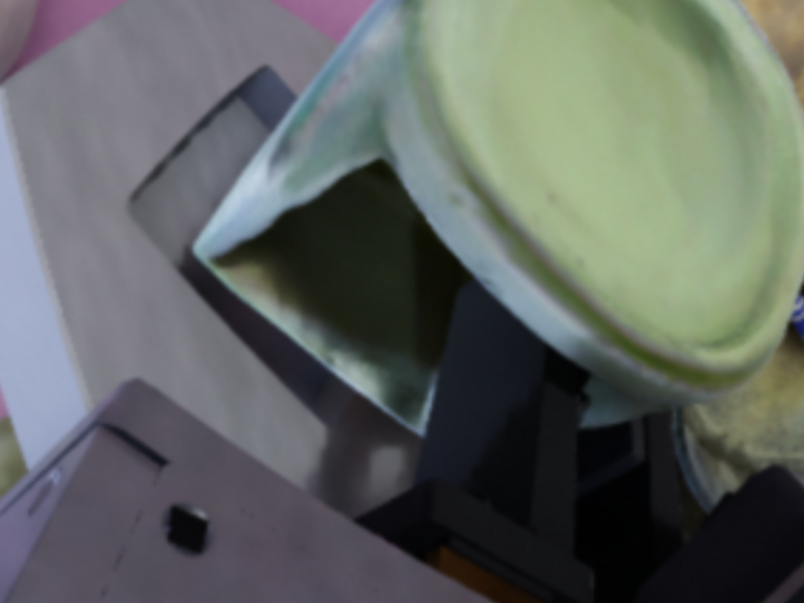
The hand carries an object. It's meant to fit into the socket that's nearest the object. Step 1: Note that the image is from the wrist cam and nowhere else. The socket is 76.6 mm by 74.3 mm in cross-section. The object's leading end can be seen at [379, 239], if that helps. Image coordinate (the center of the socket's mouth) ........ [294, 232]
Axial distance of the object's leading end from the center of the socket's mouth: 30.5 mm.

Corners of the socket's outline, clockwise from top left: [115, 198], [267, 57], [428, 254], [332, 434]
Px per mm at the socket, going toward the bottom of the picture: 3.8
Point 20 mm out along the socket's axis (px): [346, 204]
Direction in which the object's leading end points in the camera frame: [-0.58, 0.37, 0.72]
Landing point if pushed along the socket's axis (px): [296, 279]
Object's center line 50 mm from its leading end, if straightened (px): [553, 151]
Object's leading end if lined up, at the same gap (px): [375, 188]
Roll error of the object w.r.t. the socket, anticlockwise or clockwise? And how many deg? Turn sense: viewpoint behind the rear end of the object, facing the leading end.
Anticlockwise, 5 degrees
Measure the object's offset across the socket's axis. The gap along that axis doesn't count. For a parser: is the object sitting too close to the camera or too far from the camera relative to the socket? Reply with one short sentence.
It is too close to the camera.
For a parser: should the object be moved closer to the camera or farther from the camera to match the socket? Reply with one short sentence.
It should be moved farther from the camera.
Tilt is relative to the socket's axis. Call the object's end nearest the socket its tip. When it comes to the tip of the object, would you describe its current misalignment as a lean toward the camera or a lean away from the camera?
Away
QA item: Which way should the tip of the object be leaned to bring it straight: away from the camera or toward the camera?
The tip should be leaned 17° toward the camera.
